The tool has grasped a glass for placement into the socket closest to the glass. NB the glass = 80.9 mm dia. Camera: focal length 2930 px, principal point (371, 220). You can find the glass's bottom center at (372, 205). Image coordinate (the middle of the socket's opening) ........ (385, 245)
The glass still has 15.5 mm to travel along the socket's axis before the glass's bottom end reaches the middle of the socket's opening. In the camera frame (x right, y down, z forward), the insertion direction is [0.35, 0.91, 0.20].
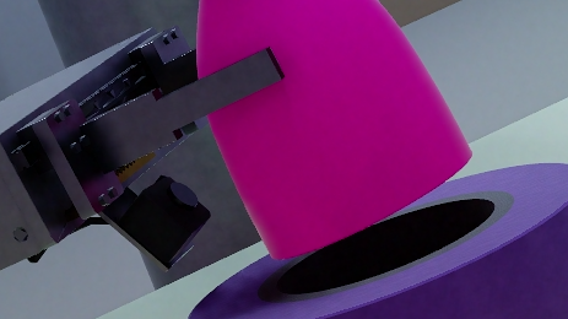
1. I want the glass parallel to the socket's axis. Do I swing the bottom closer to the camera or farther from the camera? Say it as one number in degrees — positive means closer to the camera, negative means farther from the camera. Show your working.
If it were straight, the glass would be seen about 79° from end-on
It's seen about 82° from end-on
Its top leans 82 - 79 = 3° farther from the camera, so its bottom points closer to the camera
So: -3
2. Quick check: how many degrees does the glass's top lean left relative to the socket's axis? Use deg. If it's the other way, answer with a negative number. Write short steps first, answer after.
Bottom at (372, 205)
50 mm back along its center line: (307, 81)
If it were straight, that would be at (322, 76)
The difference has a component of 15.9 px left
At about 2.83 px/mm, that's 15.9 / 2.83 = 5.6 mm
Its top leans asin(5.6 / 50) = 6° that way, so its bottom points right
So: +6
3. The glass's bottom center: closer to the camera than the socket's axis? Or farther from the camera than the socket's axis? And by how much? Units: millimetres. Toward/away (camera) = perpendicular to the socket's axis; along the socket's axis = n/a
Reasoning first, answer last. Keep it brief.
Bottom at (372, 205), socket at (385, 245)
Gap along the axis ≈ 15.5 mm
Pushed straight in, it lands at (387, 245)
Its miss has a component of 0.5 px closer to the camera
Scale that way ≈ 0.58 px/mm
Offset = 0.5 / 0.58 = 0.9 mm
So: closer, 0.9 mm
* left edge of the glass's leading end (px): (271, 257)
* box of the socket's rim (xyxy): [276, 198, 494, 294]
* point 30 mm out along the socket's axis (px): (355, 168)
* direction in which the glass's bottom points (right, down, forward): [0.46, 0.88, 0.15]
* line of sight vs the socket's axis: 78°
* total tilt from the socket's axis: 7°
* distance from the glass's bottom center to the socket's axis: 1.2 mm
